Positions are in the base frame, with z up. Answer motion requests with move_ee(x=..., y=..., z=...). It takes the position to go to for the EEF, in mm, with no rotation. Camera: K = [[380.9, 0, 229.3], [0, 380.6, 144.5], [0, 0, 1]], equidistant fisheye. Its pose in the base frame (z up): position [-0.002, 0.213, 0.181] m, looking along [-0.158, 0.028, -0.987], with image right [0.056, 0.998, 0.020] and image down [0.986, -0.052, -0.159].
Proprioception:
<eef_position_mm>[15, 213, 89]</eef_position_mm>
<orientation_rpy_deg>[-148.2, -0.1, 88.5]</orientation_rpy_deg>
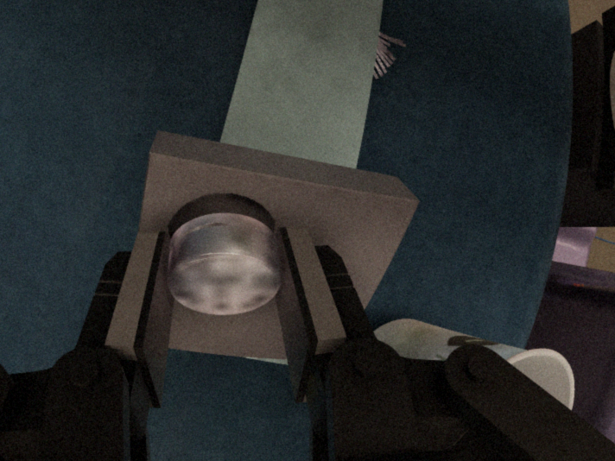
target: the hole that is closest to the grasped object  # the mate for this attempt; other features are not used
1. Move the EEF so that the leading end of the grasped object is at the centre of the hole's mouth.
move_ee(x=13, y=213, z=85)
